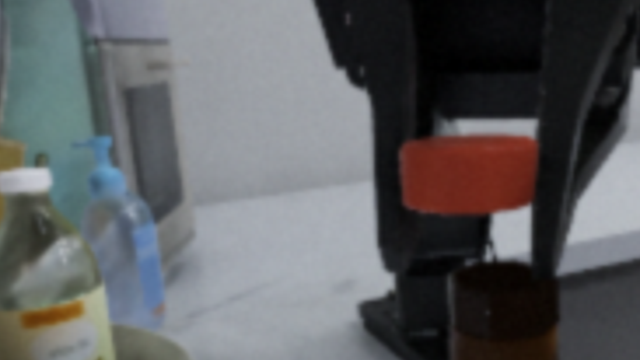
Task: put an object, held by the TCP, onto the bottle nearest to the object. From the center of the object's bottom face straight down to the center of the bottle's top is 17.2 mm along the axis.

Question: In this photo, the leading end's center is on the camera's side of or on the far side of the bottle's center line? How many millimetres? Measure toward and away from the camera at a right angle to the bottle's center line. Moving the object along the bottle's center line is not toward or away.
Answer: Unclear from this view: probably between 2.0 mm to the camera's side and 9.0 mm to the far side. A closer look or another angle would help.
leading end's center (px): [468, 202]
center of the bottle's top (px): [501, 275]
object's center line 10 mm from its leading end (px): [467, 158]
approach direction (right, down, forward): [0.08, 0.97, 0.22]
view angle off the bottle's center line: 72°
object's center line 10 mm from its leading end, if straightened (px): [466, 158]
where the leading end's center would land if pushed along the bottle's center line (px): [472, 274]
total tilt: 2°
